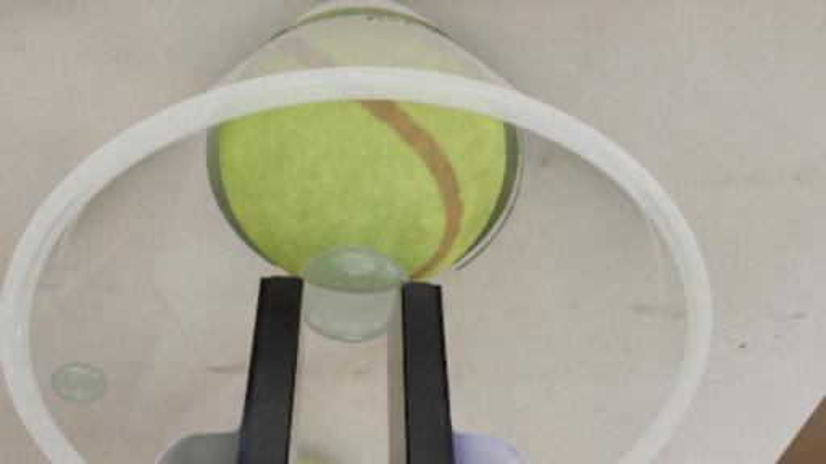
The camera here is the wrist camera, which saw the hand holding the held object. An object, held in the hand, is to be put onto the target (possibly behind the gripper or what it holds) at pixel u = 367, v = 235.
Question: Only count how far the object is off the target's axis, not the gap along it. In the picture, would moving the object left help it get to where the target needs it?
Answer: No
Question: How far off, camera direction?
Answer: 4.6 mm too far from the camera.
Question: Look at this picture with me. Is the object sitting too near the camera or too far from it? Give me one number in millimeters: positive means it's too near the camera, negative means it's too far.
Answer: -4.6 mm
